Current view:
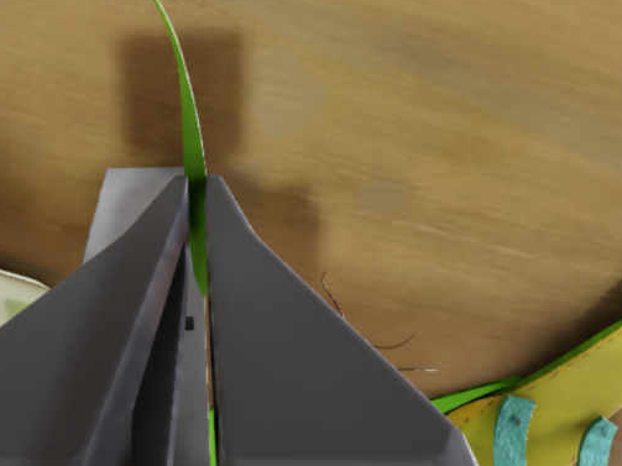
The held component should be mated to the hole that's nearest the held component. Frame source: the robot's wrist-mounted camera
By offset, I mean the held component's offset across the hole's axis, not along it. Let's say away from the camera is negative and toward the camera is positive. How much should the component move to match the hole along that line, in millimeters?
-1 mm
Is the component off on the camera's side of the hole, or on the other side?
the camera's side
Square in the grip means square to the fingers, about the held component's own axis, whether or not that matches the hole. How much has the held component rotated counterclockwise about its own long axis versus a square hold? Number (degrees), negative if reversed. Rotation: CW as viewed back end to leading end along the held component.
+2.0
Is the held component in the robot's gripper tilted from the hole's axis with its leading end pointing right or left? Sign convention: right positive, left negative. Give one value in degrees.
+5.2
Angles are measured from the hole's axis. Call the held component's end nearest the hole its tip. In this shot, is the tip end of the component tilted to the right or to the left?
It's tilted to the right.
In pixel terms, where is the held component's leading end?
(206, 292)
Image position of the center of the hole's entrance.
(179, 323)
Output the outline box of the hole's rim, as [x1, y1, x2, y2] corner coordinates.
[164, 316, 193, 331]
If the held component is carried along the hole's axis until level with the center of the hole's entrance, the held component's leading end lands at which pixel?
(206, 327)
